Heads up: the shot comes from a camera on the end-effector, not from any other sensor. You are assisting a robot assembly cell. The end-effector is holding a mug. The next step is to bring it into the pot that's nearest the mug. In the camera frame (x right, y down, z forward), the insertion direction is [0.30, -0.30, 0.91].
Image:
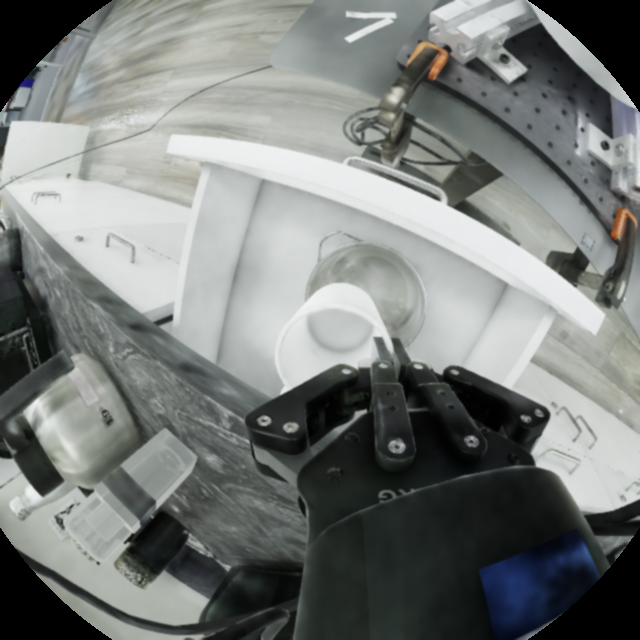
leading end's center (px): (340,318)
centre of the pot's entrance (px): (363,305)
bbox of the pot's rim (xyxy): [308, 246, 422, 358]
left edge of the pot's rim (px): (308,300)
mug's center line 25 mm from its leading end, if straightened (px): (333,328)
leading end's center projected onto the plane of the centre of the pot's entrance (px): (347,310)

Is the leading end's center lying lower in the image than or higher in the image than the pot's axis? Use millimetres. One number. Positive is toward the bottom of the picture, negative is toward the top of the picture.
6.8

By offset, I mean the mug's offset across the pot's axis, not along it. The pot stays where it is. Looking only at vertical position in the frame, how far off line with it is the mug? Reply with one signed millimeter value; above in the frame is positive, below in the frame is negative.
-6.8 mm

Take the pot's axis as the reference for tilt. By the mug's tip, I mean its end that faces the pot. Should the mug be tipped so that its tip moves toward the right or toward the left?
Its tip should move toward the right.

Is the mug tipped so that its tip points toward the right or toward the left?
Its tip points toward the left.

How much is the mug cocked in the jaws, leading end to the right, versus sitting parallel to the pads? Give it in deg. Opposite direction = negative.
3

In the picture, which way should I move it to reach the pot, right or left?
right

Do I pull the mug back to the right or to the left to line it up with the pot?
right
